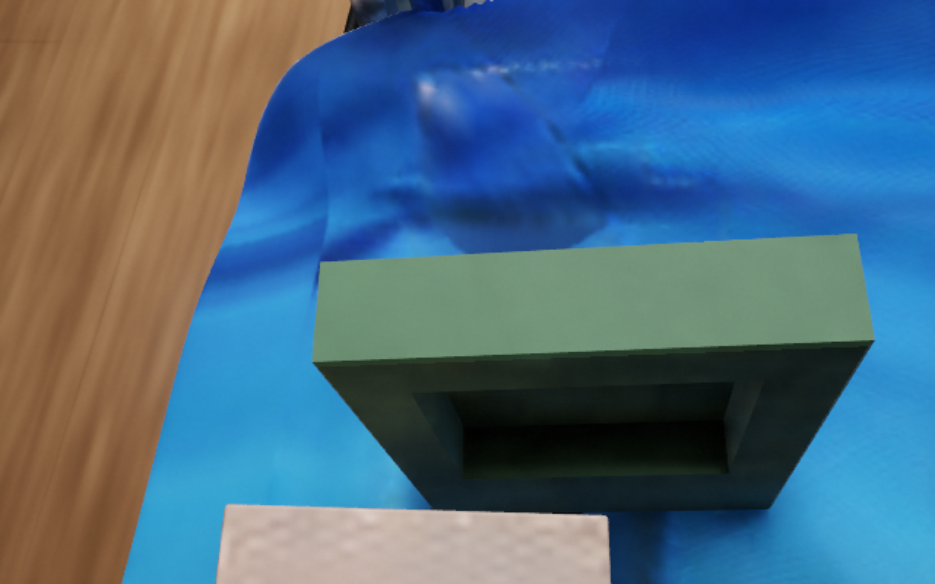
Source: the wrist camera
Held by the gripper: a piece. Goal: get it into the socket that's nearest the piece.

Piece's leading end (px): (415, 543)
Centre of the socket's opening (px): (588, 438)
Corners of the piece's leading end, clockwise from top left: (223, 502), (608, 514), (553, 572), (272, 564)
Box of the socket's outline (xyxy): [409, 380, 764, 479]
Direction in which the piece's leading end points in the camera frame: [0.02, -0.91, 0.41]
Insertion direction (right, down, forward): [0.01, -0.91, 0.42]
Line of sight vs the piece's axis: 80 degrees
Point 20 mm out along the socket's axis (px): (592, 542)
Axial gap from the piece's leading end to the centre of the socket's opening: 22.1 mm
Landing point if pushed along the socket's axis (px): (419, 423)
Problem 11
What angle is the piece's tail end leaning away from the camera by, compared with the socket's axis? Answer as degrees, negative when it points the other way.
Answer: 0
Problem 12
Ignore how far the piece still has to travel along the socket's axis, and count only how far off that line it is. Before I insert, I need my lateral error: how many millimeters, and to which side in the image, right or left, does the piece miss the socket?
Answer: 32.3 mm, left
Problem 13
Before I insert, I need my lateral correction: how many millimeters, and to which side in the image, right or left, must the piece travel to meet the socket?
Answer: 32.3 mm, right
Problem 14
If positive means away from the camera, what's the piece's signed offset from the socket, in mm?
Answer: -9.0 mm
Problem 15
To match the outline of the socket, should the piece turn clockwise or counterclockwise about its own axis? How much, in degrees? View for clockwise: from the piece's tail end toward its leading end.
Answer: Counterclockwise, 12 degrees
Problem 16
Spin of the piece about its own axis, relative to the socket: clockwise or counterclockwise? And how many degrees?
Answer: Clockwise, 12 degrees
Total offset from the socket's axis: 33.5 mm
